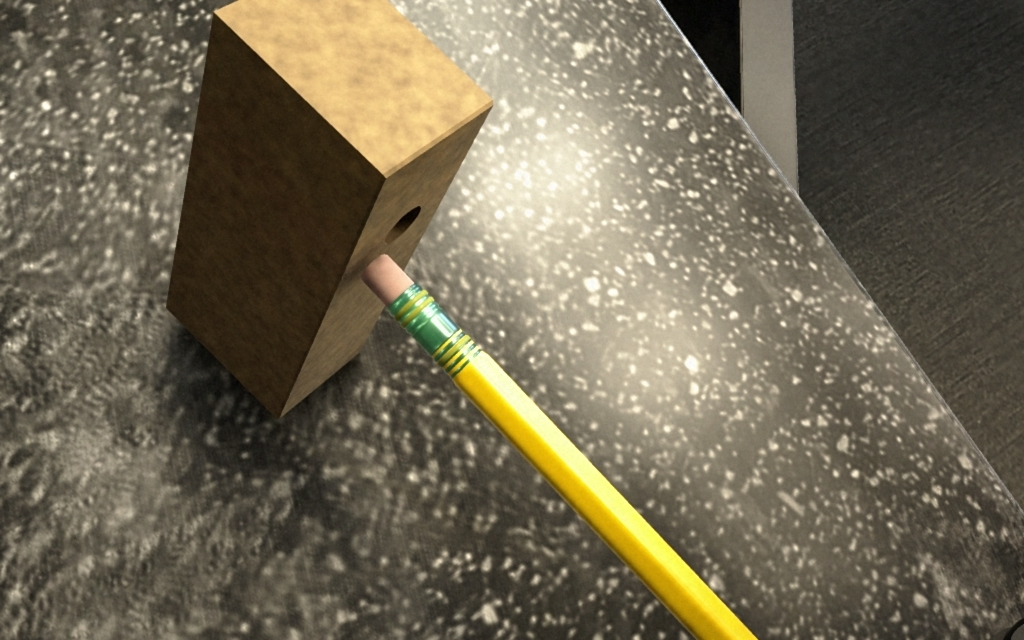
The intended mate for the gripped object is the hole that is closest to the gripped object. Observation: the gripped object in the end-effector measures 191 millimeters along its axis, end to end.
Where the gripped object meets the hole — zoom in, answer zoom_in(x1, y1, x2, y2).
zoom_in(240, 130, 530, 420)
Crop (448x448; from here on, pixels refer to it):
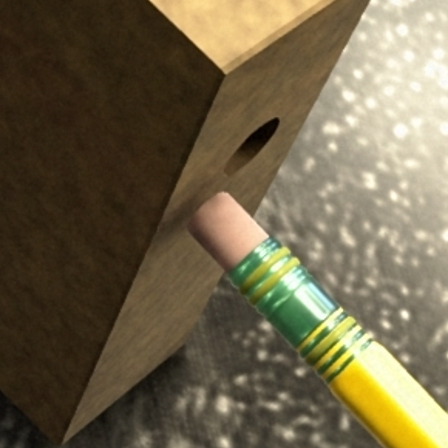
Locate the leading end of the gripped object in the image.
[203, 208]
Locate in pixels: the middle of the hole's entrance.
[251, 147]
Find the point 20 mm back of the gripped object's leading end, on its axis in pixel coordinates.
[327, 338]
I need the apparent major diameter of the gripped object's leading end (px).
55 px
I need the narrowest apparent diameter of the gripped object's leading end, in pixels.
8 px
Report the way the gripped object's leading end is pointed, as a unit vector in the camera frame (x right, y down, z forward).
[-0.69, -0.73, 0.01]
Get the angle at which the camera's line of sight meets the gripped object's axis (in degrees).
81°
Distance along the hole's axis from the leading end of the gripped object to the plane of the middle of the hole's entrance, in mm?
1.5 mm
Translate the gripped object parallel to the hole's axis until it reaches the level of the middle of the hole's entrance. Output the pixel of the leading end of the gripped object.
[194, 198]
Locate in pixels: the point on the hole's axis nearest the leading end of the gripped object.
[260, 156]
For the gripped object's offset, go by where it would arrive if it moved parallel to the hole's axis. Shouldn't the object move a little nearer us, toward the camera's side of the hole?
No
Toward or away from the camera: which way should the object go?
Away from the camera
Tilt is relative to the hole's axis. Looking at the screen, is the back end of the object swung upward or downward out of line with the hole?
downward
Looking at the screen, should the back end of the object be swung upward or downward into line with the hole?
upward
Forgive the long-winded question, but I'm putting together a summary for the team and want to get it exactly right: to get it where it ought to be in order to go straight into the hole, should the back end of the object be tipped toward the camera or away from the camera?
Toward
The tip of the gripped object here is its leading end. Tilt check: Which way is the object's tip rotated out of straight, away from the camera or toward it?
The tip is rotated 4° toward the camera.
